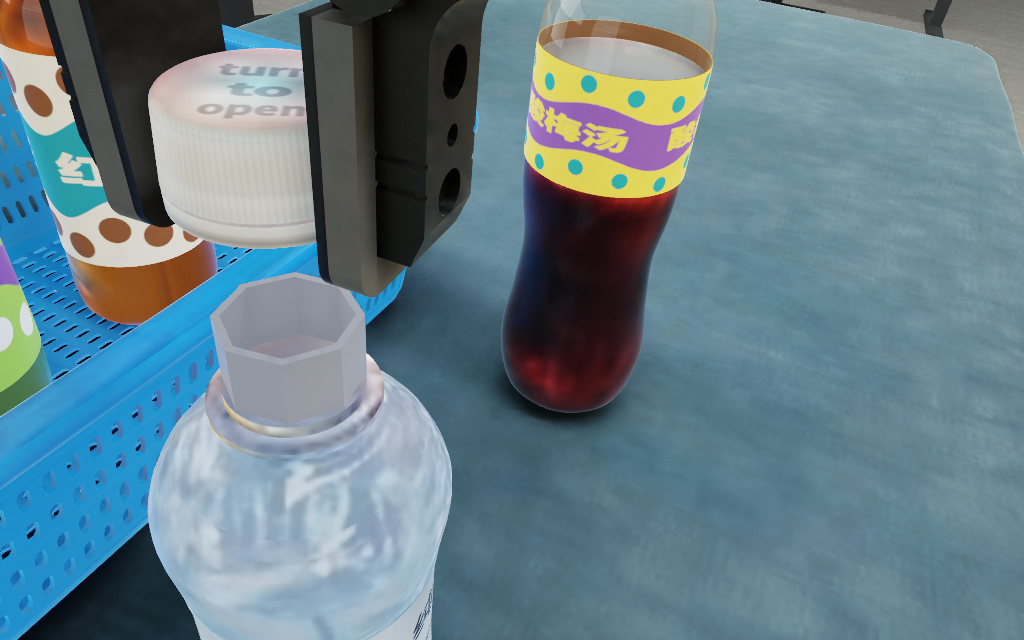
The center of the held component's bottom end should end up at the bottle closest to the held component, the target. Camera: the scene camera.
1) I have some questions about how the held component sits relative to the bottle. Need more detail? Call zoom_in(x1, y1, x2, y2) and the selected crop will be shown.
zoom_in(20, 0, 510, 490)
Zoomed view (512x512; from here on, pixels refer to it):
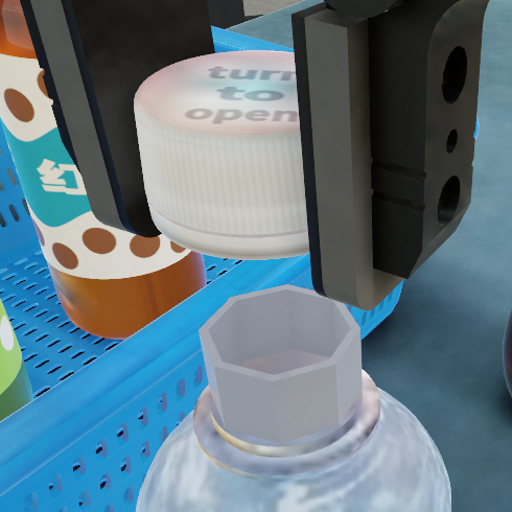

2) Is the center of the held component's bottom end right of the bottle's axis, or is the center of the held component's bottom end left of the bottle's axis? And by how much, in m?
right, 0.0004 m

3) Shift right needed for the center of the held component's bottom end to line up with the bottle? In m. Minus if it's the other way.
-0.0004

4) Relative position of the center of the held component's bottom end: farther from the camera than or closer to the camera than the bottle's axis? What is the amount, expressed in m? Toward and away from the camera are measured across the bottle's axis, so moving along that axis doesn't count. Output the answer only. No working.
closer, 0.0027 m

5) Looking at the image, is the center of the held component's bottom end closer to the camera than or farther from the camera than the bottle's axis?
closer

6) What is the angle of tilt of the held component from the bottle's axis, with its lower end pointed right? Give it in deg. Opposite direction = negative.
1.2

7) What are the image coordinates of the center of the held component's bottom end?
(269, 201)

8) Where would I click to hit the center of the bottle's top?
(280, 329)

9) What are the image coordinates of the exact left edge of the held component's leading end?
(151, 210)

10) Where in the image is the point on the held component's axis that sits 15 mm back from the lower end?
(255, 99)

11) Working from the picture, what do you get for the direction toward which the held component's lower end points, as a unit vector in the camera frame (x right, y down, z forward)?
[-0.08, 0.78, 0.62]

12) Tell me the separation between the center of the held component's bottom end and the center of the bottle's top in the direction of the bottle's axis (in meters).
0.0252 m

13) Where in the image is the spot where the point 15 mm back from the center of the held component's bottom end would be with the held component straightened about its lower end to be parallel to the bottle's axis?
(258, 99)

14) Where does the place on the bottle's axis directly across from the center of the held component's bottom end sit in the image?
(265, 192)

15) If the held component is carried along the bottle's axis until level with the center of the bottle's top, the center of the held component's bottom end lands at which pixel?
(284, 339)

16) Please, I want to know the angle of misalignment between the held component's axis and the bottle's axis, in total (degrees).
1.2°
